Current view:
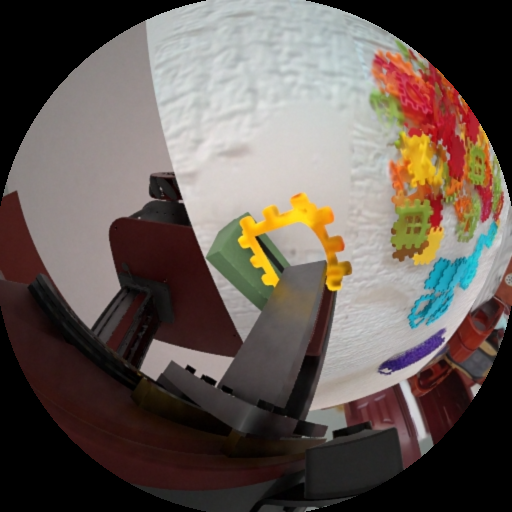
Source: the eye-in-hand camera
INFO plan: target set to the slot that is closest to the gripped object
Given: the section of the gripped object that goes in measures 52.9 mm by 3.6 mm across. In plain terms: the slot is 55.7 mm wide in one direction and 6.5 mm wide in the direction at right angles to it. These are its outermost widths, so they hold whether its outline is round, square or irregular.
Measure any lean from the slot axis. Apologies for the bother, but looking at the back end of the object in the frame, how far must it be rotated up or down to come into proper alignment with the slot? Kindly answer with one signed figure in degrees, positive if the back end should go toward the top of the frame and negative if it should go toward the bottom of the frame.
+5°
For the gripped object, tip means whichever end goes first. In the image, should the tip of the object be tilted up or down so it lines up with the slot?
down
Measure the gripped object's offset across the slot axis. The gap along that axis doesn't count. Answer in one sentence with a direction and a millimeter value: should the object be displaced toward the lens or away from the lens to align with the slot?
It should be displaced 34.0 mm away from the lens.
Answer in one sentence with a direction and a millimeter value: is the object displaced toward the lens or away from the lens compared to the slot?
It is displaced 34.0 mm toward the lens.
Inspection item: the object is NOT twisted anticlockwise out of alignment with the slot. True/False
True
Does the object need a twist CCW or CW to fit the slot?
It needs a 9° twist CCW.
